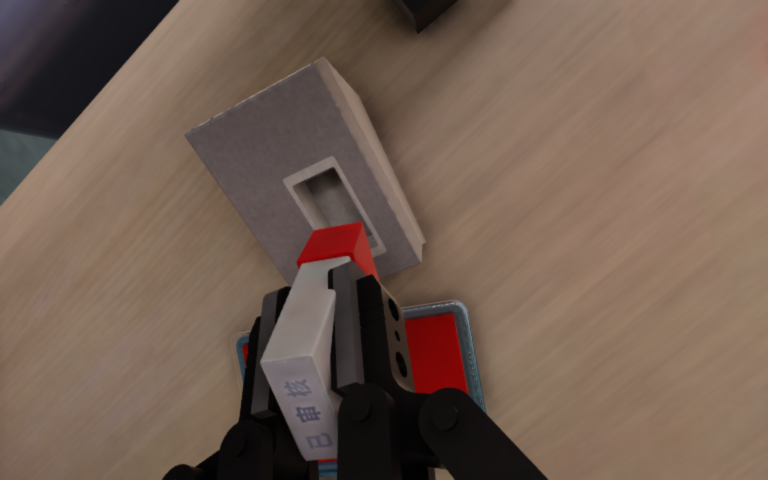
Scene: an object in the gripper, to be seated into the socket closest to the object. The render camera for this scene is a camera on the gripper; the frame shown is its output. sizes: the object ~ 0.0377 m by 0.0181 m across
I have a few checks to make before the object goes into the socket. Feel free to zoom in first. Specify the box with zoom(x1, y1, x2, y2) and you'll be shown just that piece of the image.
zoom(140, 90, 510, 460)
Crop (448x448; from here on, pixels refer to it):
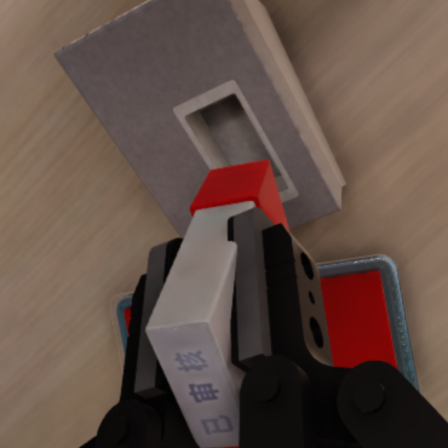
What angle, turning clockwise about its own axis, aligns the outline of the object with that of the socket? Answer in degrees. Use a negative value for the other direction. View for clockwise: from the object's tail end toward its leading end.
-13
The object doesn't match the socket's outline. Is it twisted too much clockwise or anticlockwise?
clockwise
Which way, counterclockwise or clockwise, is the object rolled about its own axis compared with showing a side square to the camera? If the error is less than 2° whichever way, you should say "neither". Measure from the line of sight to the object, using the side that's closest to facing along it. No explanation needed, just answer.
Counterclockwise
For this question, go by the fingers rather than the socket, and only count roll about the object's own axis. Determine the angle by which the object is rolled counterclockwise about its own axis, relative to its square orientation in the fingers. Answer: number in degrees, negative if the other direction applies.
-12
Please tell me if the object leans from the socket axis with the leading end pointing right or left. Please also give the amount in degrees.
Right, 2°
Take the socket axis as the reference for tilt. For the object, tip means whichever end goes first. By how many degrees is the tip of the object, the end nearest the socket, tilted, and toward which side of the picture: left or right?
2° to the right
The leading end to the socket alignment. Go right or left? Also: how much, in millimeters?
Left, 12.1 mm
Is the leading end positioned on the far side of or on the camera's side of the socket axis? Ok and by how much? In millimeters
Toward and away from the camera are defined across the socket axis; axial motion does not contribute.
Far side, 1.6 mm
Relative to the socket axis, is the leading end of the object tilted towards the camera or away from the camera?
Away
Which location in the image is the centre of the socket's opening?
(237, 153)
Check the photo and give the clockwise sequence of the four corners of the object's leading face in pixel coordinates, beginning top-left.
(208, 169), (269, 158), (300, 267), (244, 276)
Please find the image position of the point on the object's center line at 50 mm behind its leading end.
(219, 337)
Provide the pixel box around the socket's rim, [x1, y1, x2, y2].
[183, 92, 289, 208]
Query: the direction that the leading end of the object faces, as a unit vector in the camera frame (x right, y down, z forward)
[0.10, -0.45, 0.89]
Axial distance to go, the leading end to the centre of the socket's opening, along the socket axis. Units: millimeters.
34.1 mm
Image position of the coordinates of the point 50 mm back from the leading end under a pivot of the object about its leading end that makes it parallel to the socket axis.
(224, 344)
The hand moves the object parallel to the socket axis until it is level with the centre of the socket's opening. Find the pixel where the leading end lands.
(269, 167)
